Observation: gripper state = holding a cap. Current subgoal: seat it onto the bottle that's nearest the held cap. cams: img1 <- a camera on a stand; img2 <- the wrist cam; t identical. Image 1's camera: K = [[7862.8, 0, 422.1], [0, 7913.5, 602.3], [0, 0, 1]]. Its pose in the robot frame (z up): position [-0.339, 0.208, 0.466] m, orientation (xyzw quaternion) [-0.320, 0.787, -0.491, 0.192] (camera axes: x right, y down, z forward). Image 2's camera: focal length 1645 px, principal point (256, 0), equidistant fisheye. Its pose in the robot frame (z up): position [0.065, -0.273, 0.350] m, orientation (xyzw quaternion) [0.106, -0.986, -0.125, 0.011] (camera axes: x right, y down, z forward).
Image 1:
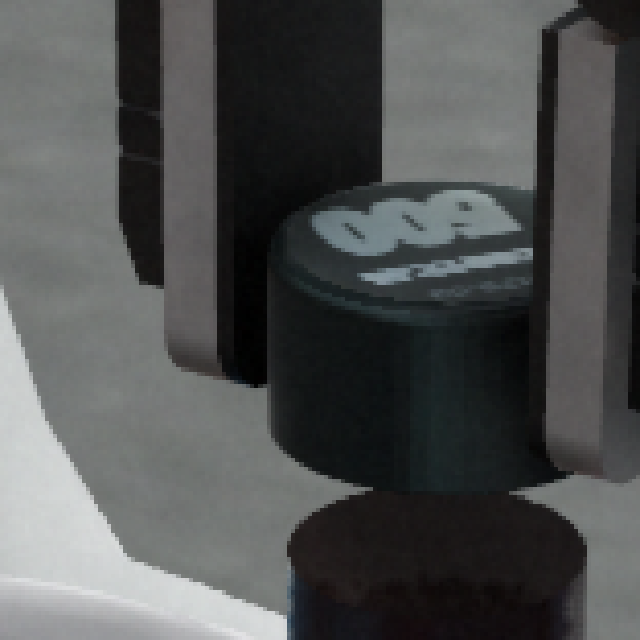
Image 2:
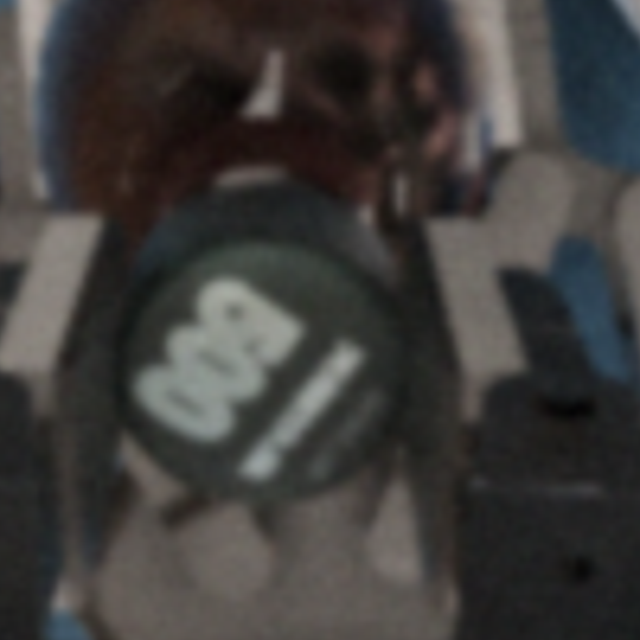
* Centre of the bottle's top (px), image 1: (436, 549)
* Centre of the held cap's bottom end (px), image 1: (443, 424)
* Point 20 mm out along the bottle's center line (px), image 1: (440, 320)
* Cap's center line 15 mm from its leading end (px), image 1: (446, 249)
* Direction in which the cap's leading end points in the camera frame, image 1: [-0.01, 0.91, 0.42]
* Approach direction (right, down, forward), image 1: [-0.01, 0.90, 0.44]
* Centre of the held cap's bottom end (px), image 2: (263, 311)
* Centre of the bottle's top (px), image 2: (263, 273)
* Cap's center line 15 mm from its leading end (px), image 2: (262, 377)
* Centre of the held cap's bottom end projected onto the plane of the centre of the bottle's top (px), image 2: (264, 268)
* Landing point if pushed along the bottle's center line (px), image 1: (441, 546)

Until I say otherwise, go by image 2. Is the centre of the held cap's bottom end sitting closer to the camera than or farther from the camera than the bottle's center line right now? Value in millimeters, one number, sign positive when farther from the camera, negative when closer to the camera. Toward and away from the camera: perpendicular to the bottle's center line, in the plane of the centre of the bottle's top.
-0.6

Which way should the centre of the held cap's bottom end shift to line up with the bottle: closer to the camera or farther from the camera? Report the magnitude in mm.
Farther, 0.6 mm

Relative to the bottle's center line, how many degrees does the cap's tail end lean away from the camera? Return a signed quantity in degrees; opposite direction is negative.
-1

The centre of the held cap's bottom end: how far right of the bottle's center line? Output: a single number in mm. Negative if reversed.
0.0
